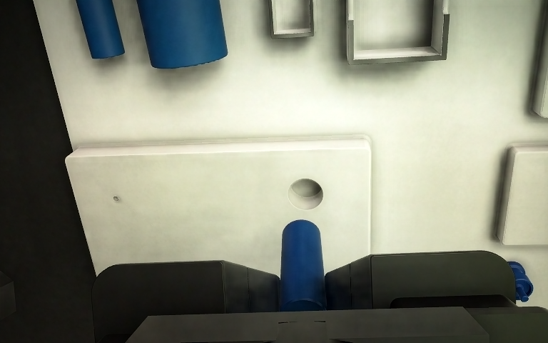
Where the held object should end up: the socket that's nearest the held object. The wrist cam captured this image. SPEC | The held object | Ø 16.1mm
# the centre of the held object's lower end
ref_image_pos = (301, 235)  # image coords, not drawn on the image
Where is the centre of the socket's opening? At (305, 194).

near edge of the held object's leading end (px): (302, 218)
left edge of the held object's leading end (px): (282, 234)
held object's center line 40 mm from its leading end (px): (303, 299)
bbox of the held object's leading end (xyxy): [282, 219, 320, 251]
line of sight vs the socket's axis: 27 degrees
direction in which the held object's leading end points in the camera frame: [0.04, -0.43, 0.90]
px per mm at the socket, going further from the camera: 1.8
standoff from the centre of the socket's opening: 33.4 mm
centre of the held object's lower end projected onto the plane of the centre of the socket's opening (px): (304, 198)
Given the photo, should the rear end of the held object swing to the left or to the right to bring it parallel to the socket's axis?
left
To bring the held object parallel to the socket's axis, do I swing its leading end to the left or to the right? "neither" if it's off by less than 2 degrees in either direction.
right
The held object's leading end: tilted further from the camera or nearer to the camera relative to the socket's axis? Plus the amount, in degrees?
nearer, 1 degree
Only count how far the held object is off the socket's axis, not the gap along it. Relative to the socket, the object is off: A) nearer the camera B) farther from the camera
B
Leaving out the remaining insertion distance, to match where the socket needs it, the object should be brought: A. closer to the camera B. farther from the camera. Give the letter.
A
